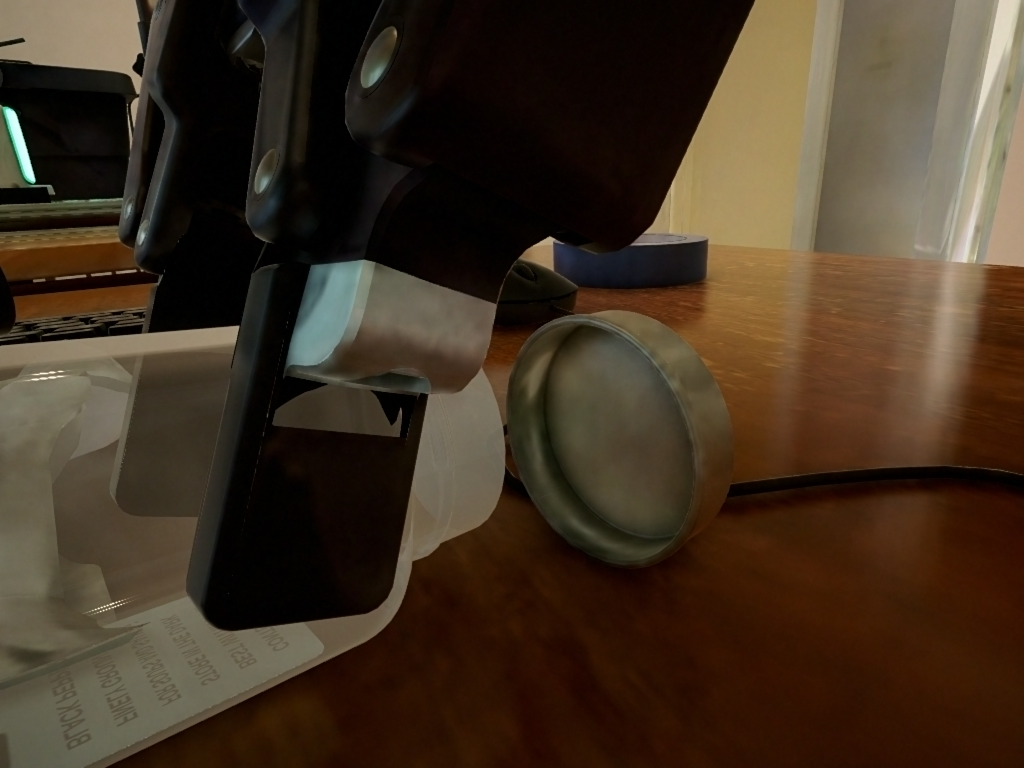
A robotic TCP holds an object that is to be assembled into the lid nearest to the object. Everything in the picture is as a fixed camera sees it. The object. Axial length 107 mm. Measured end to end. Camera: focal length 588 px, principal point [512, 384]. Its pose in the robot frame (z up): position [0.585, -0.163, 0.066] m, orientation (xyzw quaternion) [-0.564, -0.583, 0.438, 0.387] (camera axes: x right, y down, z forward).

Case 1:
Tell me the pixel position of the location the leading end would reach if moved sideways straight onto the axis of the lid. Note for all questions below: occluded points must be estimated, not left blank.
[511, 475]
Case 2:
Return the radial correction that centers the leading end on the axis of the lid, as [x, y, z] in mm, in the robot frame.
[13.9, 13.2, -1.9]
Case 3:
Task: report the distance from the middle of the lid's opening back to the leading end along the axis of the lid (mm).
17.4
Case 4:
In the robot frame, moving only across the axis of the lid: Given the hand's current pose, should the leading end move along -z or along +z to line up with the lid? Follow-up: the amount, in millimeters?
1.9 mm -z
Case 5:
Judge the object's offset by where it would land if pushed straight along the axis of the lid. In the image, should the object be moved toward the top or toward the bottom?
Bottom
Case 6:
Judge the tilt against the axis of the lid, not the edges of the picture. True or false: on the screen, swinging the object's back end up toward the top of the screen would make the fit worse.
True
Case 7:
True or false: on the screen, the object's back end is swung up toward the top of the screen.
True
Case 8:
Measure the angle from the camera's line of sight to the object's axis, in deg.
59
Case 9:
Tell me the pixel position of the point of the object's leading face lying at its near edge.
[499, 405]
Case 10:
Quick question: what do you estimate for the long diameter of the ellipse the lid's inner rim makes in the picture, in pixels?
246
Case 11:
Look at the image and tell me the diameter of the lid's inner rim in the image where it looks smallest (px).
167
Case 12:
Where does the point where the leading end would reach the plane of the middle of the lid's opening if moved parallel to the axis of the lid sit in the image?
[516, 406]
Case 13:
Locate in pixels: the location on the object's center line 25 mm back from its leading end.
[304, 464]
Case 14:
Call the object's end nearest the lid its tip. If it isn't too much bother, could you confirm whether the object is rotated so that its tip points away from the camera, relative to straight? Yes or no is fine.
Yes
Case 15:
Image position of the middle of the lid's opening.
[587, 444]
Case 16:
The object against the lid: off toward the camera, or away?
away
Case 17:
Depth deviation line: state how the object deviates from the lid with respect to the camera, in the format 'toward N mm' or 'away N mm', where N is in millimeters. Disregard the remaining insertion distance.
away 15.8 mm
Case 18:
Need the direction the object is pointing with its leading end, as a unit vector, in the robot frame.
[-0.69, 0.72, -0.08]
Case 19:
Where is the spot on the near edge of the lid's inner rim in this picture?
[682, 416]
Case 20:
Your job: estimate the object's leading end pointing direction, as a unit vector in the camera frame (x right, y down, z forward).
[0.76, -0.16, 0.63]
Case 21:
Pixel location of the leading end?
[442, 430]
